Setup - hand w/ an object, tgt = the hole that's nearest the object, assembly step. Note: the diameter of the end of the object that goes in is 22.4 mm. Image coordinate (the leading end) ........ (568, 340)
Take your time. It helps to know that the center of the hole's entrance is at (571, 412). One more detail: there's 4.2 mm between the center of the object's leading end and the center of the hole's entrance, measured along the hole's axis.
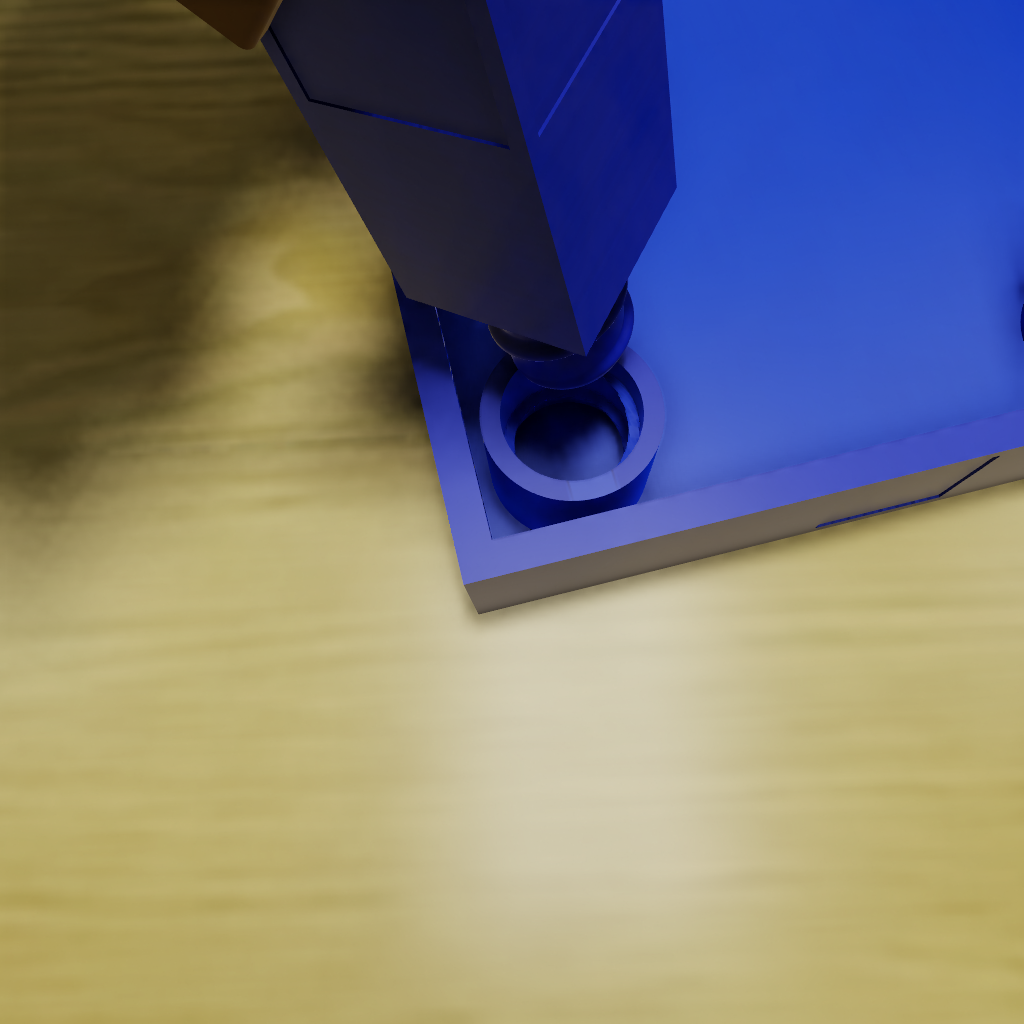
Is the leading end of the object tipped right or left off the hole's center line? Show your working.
Leading end at (568, 340)
50 mm back along its center line: (497, 106)
If it were straight, that would be at (577, 135)
The difference has a component of 81.7 px left
At about 8.64 px/mm, that's 81.7 / 8.64 = 9.5 mm
Its upper end leans asin(9.5 / 50) = 11° that way, so its leading end points right
Final answer: Right
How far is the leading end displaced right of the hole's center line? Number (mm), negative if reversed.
-1.0
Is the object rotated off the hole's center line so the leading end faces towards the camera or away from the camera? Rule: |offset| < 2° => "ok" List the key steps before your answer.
Leading end at (568, 340)
50 mm back along its center line: (497, 106)
If it were straight, that would be at (577, 135)
The difference has a component of 34.5 px away from the camera
At about 7.25 px/mm, that's 34.5 / 7.25 = 4.8 mm
Its upper end leans asin(4.8 / 50) = 6° that way, so its leading end points towards the camera
Final answer: Towards
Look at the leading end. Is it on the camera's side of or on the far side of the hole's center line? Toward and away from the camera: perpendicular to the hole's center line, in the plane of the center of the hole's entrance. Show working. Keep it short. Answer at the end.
Leading end at (568, 340), hole at (571, 412)
Gap along the axis ≈ 4.2 mm
Pushed straight in, it lands at (568, 351)
Its miss has a component of 60.9 px away from the camera
Scale that way ≈ 5.34 px/mm
Offset = 60.9 / 5.34 = 11.4 mm
Final answer: Far side
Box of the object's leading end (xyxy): [511, 289, 628, 393]
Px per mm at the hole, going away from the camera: 5.5
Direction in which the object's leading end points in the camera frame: [0.23, 0.37, 0.90]
